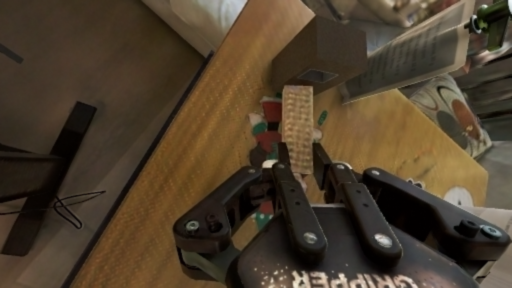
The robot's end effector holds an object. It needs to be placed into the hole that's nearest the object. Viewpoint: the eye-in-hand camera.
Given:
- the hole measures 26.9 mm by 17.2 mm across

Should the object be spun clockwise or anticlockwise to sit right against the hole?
clockwise
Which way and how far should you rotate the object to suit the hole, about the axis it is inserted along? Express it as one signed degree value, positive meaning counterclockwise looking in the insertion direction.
-22.7°
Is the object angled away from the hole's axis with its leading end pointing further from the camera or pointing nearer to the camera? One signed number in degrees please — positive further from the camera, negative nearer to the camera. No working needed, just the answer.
4.9
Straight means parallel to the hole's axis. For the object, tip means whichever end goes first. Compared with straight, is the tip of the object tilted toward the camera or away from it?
The tip is tilted 4.9° away from the camera.
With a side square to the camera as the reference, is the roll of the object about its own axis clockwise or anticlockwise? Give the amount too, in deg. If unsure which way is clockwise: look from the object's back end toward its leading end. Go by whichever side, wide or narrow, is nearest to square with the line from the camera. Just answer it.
Clockwise, 11.4°
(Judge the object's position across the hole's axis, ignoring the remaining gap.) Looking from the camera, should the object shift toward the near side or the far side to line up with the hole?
Near side
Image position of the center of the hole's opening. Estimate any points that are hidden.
(317, 76)
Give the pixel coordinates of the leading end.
(296, 89)
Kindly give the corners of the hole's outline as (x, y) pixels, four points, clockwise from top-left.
(298, 77), (311, 69), (337, 74), (323, 82)
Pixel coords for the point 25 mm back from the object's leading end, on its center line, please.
(296, 115)
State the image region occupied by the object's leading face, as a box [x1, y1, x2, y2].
[282, 85, 312, 93]
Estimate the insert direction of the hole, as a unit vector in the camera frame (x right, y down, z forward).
[0.00, -1.00, 0.09]
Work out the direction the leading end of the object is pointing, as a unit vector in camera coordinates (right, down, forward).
[0.03, -0.98, 0.17]
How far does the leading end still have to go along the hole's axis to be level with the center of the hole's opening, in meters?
0.007 m
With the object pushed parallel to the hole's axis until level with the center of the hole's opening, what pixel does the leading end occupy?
(296, 81)
